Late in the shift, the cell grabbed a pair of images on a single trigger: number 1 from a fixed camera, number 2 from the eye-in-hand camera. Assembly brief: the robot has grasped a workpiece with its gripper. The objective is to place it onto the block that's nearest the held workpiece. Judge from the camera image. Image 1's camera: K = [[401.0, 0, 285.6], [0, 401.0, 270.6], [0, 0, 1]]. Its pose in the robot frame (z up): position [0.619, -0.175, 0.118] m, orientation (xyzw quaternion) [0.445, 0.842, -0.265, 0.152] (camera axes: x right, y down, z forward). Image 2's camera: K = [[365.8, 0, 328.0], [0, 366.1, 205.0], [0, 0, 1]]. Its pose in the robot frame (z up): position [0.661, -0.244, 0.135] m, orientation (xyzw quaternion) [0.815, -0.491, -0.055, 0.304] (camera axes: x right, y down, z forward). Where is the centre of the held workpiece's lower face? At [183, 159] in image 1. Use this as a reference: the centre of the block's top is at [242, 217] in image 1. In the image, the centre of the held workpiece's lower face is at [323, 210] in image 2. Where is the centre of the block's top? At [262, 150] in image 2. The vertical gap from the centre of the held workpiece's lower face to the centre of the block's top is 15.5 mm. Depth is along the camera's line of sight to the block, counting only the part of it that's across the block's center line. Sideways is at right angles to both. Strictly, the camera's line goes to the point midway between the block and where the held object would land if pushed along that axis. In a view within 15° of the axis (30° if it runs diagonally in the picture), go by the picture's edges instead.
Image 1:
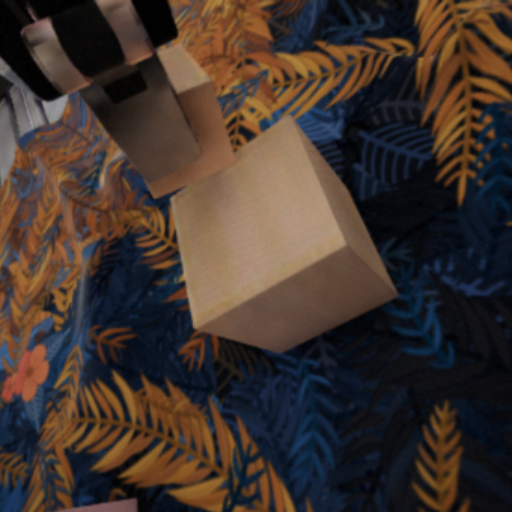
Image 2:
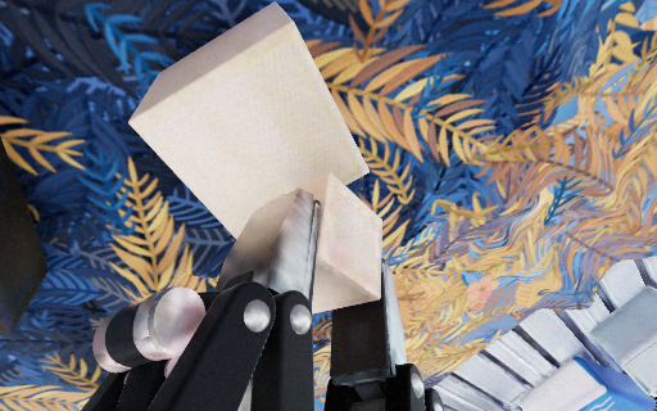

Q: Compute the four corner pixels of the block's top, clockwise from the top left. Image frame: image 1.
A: [168, 197], [289, 111], [347, 244], [192, 330]
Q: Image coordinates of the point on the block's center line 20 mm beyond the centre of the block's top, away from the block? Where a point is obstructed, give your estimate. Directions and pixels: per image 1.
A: [205, 190]
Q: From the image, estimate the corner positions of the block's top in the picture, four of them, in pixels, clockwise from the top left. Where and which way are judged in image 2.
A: [125, 122], [293, 19], [371, 172], [240, 245]
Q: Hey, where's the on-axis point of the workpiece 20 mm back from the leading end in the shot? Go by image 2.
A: [316, 261]
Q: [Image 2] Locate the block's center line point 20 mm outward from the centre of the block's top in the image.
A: [266, 178]
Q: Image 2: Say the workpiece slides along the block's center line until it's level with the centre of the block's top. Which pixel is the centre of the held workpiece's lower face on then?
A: [315, 188]
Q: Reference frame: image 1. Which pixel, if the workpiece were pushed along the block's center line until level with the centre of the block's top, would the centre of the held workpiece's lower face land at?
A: [211, 180]
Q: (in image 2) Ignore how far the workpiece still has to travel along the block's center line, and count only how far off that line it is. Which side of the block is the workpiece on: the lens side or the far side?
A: the far side
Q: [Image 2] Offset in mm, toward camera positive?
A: -20.5 mm
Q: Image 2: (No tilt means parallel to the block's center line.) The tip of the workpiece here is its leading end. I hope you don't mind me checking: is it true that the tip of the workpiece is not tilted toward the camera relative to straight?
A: No
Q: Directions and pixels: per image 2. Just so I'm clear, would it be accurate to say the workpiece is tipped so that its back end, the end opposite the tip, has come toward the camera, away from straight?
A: No
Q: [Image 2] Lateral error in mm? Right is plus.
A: 15.0 mm
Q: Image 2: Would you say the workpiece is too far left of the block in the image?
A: No
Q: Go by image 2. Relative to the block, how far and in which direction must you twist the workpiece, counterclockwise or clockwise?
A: Twist it 14° clockwise.
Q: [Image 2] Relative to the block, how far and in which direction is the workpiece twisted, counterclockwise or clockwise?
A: It's twisted 14° counterclockwise.
